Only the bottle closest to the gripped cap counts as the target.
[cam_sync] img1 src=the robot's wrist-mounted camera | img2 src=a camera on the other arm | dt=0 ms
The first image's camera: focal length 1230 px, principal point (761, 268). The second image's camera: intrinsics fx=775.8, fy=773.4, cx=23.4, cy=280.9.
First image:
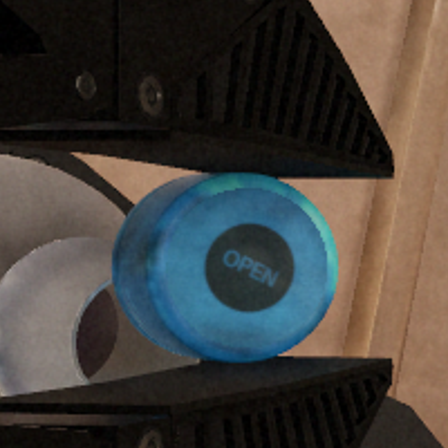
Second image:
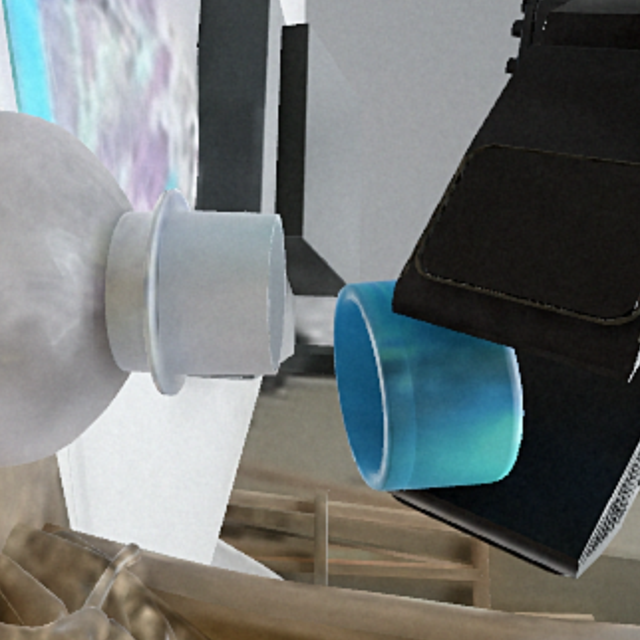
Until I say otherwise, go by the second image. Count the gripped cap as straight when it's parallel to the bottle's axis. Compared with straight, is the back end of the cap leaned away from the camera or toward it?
Away from the camera
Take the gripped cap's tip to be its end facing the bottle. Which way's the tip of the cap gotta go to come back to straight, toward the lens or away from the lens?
Away
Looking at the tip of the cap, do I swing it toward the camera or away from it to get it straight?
Away
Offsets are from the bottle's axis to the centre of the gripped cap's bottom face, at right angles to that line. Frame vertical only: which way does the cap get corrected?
Toward the top
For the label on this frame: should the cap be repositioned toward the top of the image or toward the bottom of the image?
Top
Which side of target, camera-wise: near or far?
Far.
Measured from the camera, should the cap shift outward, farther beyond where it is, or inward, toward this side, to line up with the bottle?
Inward
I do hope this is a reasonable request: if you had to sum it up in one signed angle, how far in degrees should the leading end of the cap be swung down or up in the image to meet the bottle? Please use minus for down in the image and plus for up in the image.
+8°
